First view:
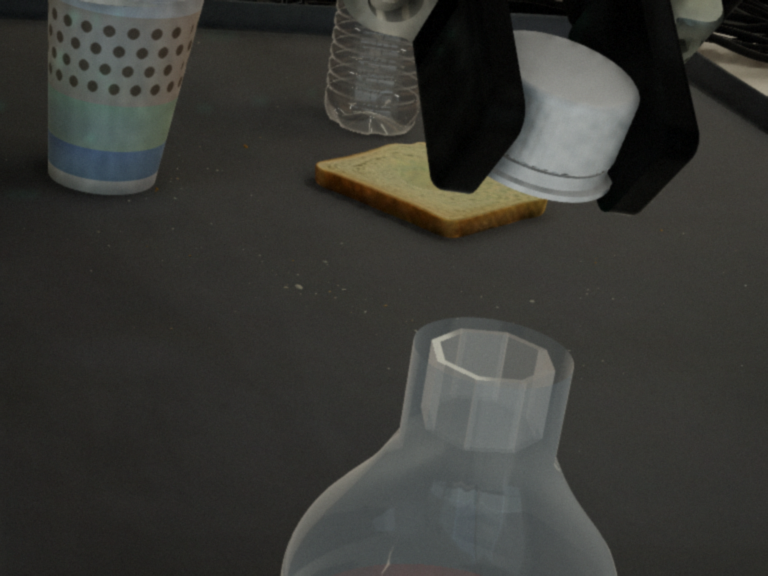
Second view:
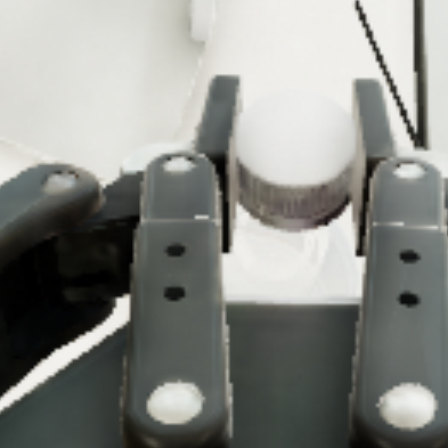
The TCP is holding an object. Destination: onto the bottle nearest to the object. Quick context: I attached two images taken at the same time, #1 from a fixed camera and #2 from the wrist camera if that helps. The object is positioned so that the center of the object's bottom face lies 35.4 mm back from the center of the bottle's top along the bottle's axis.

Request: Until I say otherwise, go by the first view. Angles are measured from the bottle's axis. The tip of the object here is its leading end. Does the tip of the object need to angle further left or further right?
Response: Further right
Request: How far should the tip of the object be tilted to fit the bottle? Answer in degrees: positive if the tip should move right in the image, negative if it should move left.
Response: +10.6°
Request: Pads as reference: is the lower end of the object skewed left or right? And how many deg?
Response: 0.4 degrees right
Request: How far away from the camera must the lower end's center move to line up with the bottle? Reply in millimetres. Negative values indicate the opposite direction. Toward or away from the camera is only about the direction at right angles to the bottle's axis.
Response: 0.1
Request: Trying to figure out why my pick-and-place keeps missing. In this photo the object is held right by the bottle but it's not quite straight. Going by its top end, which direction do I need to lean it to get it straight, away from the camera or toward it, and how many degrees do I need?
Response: Away from the camera, 8.6°
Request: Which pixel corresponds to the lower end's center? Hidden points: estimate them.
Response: [529, 157]
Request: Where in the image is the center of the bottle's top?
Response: [493, 355]
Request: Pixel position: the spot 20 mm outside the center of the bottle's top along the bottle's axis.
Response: [512, 245]
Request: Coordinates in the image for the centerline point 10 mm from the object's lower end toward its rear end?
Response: [550, 103]
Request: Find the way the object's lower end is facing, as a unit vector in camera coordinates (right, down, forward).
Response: [-0.29, 0.80, 0.52]
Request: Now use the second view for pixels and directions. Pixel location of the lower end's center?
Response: [294, 179]
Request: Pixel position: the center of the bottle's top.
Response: [277, 229]
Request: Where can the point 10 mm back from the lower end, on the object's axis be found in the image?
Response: [295, 152]
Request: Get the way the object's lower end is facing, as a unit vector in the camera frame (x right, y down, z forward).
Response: [-0.06, 0.52, 0.85]
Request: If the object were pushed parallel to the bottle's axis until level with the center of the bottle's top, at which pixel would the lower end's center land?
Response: [277, 229]
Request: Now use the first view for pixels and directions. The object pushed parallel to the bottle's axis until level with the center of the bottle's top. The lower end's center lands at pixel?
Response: [493, 355]
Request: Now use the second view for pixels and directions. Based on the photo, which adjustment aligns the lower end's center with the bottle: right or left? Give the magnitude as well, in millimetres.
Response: 0.1 mm right
